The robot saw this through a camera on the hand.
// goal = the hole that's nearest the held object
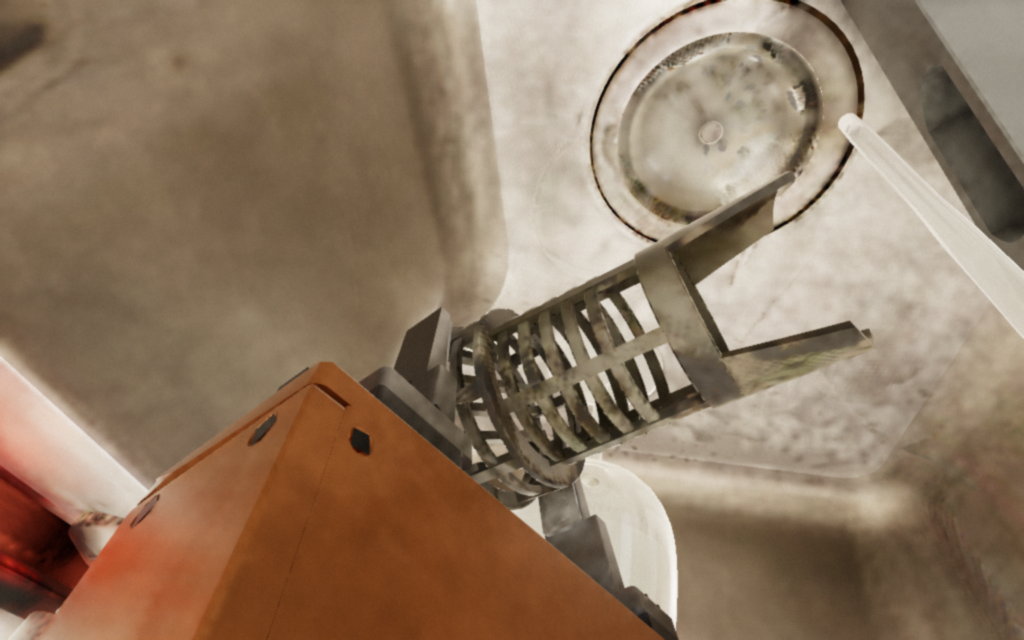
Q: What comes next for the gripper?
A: Tilt the held object's rear end 4° toward the top of the picture and 8° to the far side, pivoting on its leading end. Shift the held object 1.19 cm toward the top of the picture and 2.65 cm to the far side. Then slide it straight in.

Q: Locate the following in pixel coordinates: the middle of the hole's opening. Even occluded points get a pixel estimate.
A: (967, 155)

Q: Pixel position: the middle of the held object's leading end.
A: (833, 255)

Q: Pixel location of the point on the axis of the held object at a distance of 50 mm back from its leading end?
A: (660, 334)

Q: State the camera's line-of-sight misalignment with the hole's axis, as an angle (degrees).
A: 76°

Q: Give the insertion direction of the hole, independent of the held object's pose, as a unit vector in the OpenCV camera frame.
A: [0.77, -0.35, -0.53]

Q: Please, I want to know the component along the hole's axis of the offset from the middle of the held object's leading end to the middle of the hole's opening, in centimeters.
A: 3.85 cm

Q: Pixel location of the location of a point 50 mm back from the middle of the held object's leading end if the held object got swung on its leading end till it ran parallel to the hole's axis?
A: (659, 321)
